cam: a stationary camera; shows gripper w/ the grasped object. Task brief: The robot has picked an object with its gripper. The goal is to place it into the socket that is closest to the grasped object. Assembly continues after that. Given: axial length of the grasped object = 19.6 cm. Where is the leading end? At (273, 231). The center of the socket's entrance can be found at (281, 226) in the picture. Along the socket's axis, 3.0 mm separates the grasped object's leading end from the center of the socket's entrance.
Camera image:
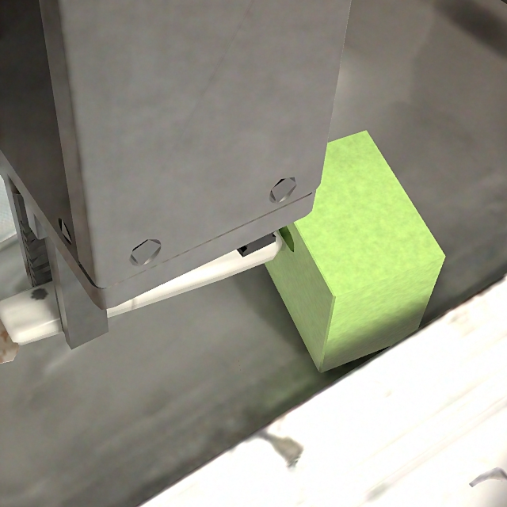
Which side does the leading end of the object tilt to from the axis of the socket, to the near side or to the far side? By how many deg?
15° to the far side
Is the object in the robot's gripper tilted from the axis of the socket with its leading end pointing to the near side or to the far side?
Far side
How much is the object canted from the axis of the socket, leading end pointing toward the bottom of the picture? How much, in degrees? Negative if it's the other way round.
0
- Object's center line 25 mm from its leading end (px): (211, 252)
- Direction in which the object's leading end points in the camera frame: [0.83, -0.29, 0.47]
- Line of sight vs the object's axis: 60°
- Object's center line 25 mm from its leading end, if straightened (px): (205, 254)
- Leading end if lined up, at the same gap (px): (273, 229)
